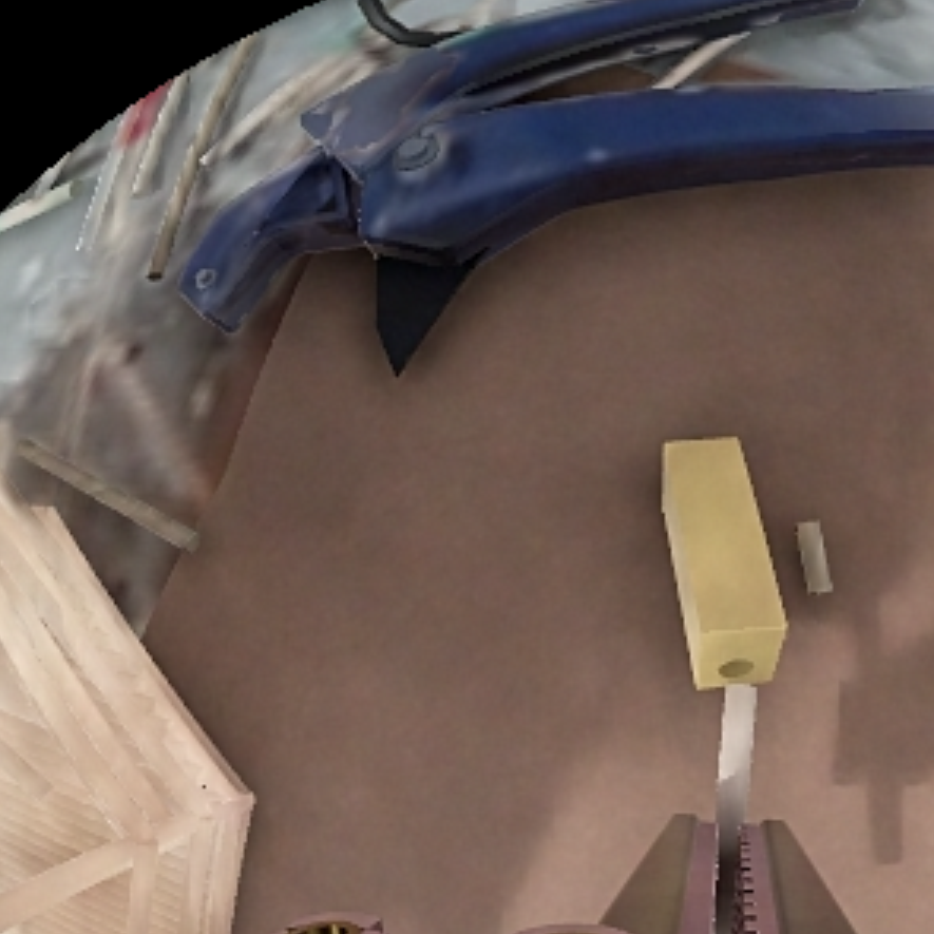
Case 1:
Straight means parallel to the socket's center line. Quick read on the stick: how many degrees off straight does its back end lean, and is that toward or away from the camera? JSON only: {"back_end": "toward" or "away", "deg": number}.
{"back_end": "away", "deg": 11}

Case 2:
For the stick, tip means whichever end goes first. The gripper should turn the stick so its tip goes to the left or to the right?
So the tip goes to the left.
